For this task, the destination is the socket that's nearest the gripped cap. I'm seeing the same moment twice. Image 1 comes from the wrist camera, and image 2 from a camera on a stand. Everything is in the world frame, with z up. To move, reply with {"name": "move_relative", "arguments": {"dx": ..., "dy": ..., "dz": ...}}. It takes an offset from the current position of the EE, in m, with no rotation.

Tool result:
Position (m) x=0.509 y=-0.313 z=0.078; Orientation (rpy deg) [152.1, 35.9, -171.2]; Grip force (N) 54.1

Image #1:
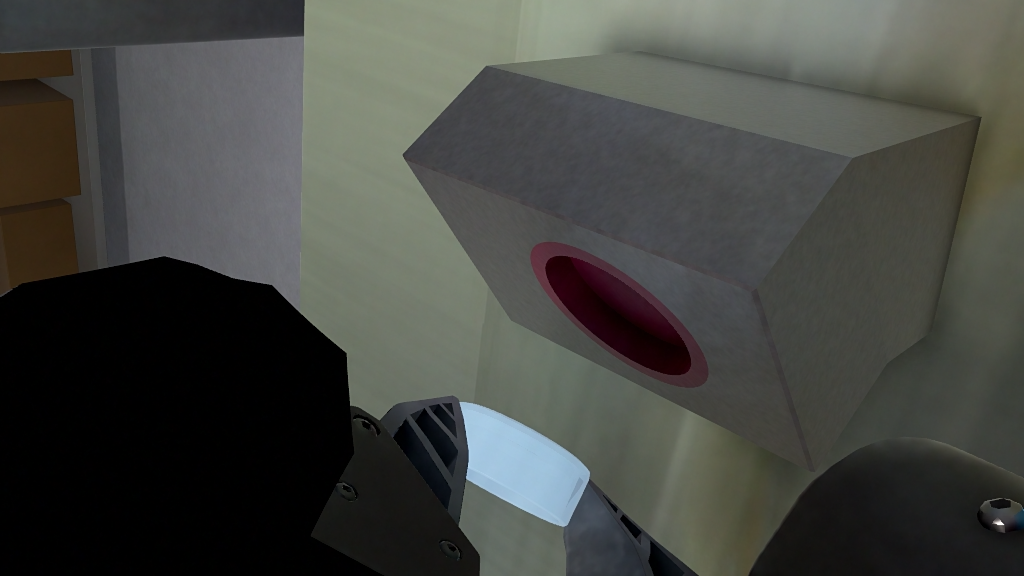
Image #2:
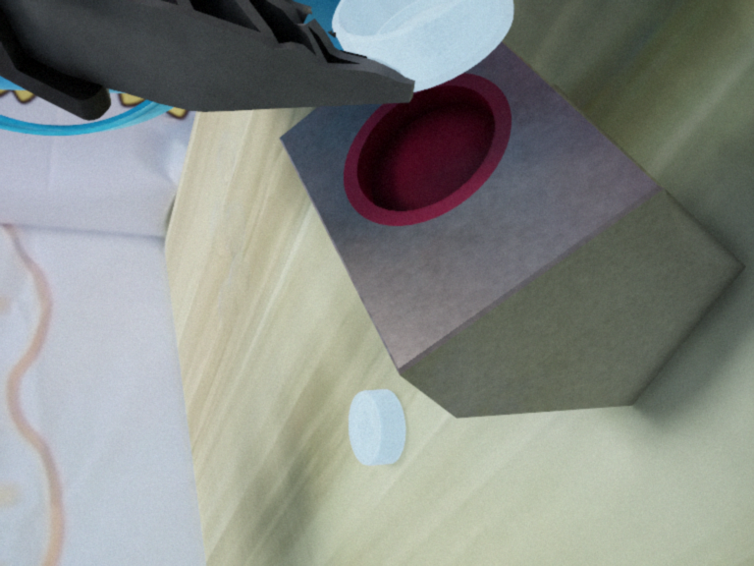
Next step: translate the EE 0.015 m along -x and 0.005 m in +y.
{"name": "move_relative", "arguments": {"dx": -0.015, "dy": 0.005, "dz": 0.000}}
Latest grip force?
54.1 N
